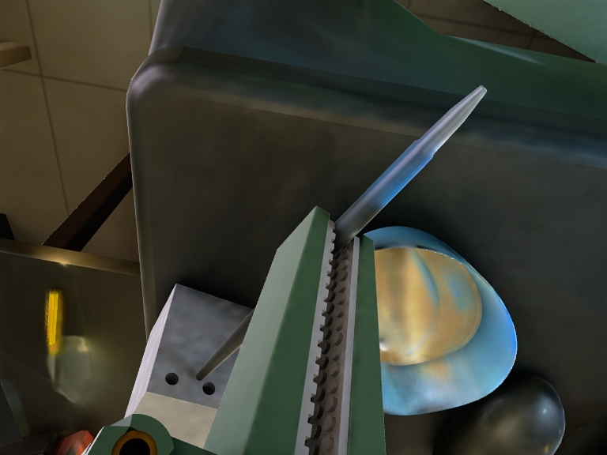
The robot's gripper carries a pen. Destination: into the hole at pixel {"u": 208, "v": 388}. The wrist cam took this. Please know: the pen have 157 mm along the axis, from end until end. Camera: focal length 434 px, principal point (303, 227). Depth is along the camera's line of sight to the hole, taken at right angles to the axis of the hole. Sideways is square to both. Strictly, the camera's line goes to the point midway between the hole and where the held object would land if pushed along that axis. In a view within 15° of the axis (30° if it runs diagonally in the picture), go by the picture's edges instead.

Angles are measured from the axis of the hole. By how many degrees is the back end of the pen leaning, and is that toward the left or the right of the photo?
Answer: 6°, toward the right.

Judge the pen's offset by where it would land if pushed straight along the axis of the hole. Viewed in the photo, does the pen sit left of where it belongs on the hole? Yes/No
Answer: Yes

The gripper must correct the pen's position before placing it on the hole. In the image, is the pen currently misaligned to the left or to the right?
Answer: To the left

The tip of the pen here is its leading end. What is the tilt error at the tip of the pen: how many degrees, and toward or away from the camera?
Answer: 4° away from the camera
